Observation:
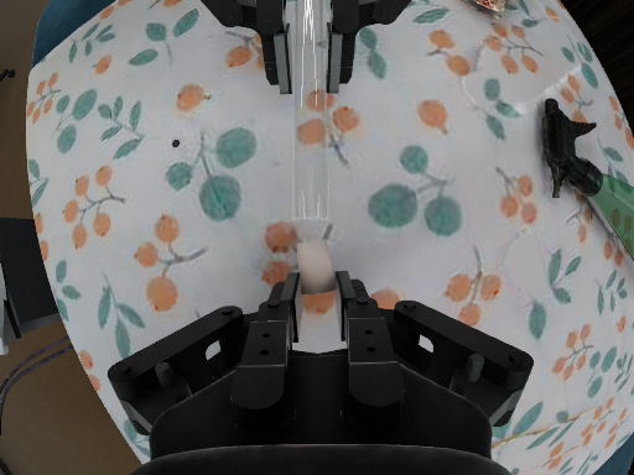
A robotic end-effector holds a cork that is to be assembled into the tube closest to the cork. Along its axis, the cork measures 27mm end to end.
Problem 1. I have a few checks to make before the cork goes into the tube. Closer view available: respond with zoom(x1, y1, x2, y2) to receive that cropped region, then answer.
zoom(250, 200, 380, 330)
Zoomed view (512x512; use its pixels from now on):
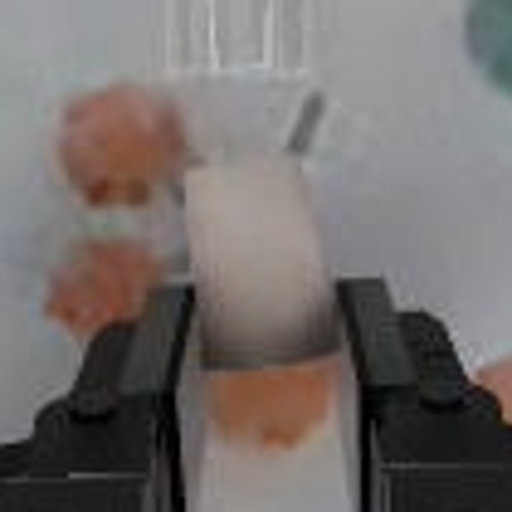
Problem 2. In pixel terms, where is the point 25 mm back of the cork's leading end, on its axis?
(270, 345)
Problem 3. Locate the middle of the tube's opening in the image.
(240, 75)
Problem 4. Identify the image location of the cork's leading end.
(240, 162)
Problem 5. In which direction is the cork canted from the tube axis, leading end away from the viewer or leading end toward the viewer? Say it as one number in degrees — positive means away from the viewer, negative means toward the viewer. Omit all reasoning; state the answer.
+4
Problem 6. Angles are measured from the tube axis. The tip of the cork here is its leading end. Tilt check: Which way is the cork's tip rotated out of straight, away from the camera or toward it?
The tip is rotated 4° away from the camera.
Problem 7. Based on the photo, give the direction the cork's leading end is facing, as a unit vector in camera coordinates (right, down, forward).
[-0.16, -0.98, 0.07]
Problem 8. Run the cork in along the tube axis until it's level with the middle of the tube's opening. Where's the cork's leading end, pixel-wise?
(239, 75)
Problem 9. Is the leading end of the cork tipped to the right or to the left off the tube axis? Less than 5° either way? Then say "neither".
Left
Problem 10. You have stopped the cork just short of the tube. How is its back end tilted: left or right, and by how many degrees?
Right, 8°
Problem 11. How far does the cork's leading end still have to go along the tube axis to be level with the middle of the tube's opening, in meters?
0.0117 m
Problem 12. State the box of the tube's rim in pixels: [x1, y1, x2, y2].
[176, 71, 304, 79]
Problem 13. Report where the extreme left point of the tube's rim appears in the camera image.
(175, 76)
